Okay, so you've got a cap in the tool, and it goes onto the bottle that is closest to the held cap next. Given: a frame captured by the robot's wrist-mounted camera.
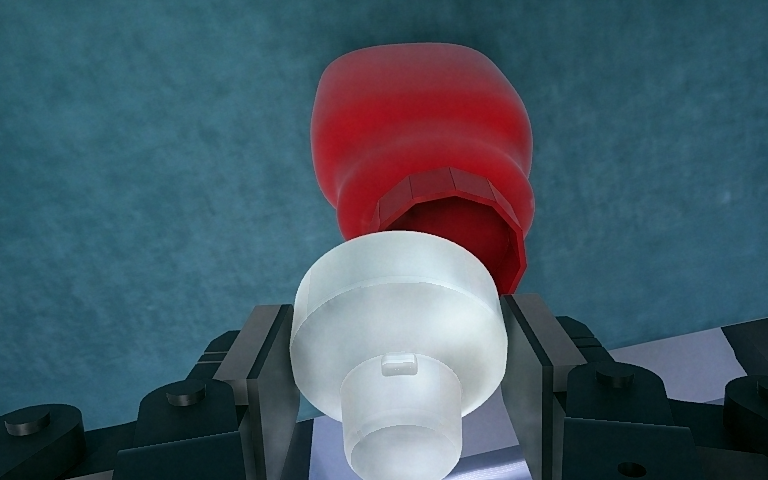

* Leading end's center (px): (396, 310)
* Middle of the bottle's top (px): (447, 263)
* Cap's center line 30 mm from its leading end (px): (402, 431)
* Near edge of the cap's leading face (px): (380, 230)
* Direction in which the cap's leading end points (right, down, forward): [-0.02, -0.60, 0.80]
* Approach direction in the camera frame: [-0.03, -0.46, 0.89]
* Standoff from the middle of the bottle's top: 15.1 mm
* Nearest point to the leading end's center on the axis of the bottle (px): (456, 299)
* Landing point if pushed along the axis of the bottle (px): (393, 273)
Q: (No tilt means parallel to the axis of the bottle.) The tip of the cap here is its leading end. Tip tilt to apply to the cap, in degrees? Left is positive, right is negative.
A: +2°
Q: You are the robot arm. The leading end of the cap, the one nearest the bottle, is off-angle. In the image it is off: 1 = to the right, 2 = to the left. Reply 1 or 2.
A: 1
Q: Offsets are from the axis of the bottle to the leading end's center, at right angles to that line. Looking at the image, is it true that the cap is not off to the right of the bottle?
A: Yes
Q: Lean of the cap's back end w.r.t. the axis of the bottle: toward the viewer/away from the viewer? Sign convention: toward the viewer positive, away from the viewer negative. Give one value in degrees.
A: -9
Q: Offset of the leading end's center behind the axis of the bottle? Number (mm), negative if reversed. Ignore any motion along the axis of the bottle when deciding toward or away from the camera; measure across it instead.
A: +0.5
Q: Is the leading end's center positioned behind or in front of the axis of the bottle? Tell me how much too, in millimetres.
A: Behind, 0.5 mm
